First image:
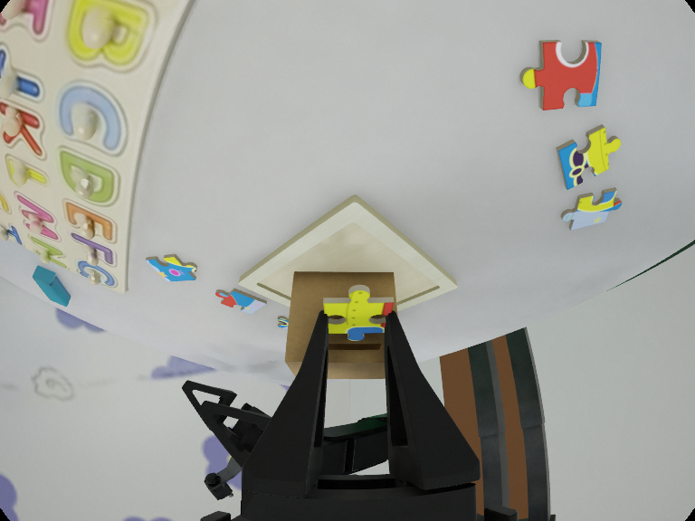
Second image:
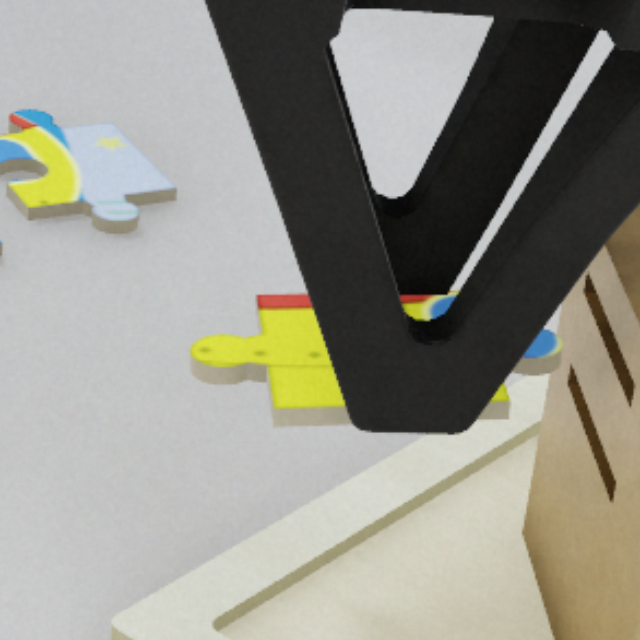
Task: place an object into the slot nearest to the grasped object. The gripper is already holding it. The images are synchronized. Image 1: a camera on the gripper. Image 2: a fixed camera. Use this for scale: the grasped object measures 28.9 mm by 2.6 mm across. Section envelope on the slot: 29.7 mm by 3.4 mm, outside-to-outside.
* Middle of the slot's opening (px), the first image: (353, 346)
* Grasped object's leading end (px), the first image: (355, 338)
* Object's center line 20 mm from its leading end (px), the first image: (357, 321)
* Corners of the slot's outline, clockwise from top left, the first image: (326, 343), (381, 343), (381, 349), (325, 349)
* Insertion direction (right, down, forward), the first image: [-0.01, 0.58, 0.82]
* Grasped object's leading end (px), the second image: (561, 349)
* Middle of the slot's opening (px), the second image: (608, 336)
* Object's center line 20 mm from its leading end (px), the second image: (408, 354)
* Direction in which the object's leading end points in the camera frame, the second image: [0.98, -0.02, 0.21]
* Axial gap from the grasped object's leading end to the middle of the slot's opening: 0.006 m
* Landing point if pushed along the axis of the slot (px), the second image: (603, 351)
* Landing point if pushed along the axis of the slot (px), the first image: (355, 342)
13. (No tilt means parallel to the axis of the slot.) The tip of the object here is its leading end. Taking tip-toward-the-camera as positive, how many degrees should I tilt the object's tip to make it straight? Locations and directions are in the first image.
-4 degrees
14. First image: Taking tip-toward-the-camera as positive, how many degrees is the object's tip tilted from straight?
4 degrees
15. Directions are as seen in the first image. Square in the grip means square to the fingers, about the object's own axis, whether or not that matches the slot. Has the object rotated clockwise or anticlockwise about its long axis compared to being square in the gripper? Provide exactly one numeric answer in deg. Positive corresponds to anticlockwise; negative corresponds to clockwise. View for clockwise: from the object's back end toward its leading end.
1
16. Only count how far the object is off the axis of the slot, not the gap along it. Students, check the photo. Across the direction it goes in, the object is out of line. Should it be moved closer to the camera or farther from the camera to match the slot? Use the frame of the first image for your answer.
Closer
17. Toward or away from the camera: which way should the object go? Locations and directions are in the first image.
Toward the camera
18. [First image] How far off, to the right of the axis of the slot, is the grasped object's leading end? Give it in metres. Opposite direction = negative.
0.000
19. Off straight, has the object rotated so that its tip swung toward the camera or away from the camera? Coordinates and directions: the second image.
Toward the camera
